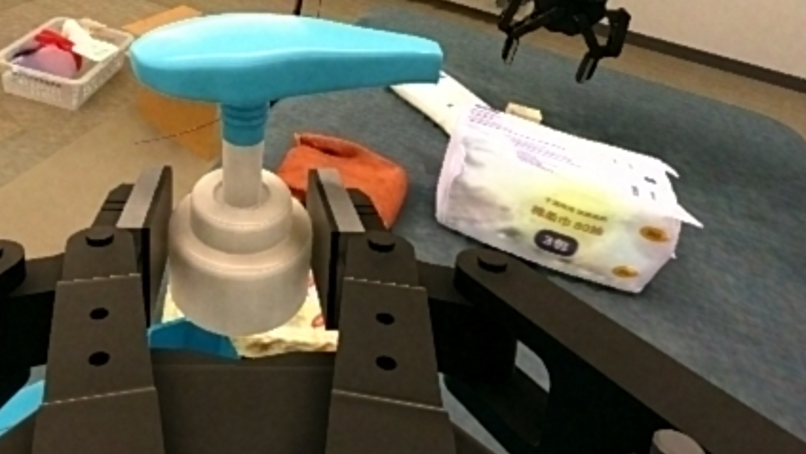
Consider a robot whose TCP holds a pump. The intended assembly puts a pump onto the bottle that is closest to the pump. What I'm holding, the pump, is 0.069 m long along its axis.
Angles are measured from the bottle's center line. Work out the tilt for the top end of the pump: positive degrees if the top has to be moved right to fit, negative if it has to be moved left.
+7.3°

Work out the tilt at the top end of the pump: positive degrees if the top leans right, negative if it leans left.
-7.3°

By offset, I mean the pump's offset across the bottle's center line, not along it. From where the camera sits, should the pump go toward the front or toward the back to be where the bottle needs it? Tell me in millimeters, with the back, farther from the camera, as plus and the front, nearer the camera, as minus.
-9.3 mm

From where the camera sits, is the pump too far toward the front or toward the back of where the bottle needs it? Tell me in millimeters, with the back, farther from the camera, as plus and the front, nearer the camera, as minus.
+9.3 mm

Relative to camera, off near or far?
Far

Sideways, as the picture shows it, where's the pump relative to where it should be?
Too far right

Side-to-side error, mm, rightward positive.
9.1 mm

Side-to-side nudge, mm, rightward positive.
-9.1 mm
